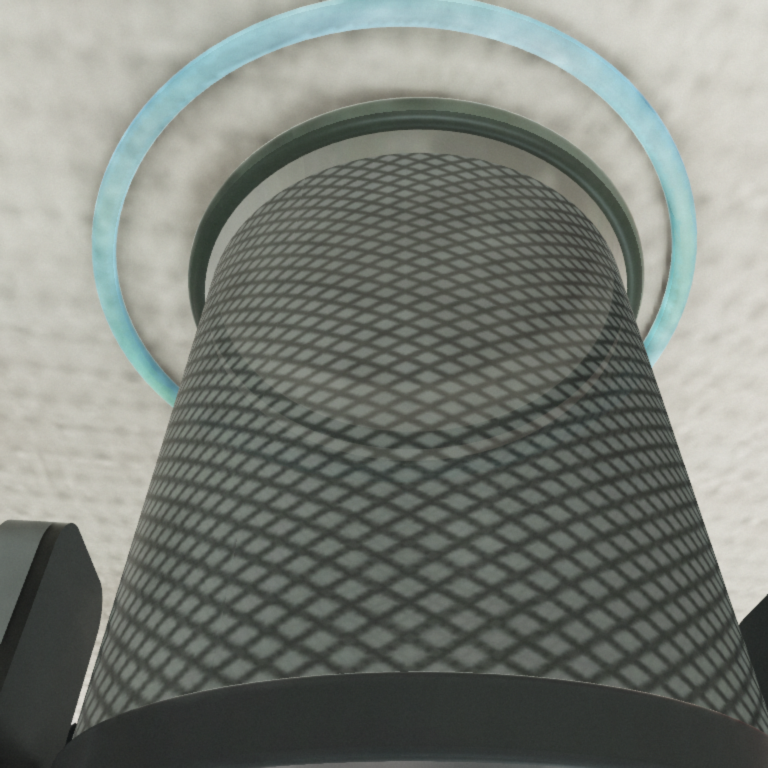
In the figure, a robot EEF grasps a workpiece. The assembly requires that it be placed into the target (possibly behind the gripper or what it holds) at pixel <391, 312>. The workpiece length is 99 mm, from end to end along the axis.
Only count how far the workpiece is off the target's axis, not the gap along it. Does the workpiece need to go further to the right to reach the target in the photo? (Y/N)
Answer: N

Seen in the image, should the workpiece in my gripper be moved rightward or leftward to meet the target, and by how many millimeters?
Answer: Leftward, 4.8 mm

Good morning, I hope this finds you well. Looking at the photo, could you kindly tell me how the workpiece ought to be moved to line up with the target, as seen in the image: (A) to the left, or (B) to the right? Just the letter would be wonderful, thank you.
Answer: A

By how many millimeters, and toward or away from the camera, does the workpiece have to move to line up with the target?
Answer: 8.8 mm away from the camera.

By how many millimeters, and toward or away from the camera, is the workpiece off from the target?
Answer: 8.8 mm toward the camera.

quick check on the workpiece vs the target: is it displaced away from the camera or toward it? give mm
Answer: toward the camera, 8.8 mm
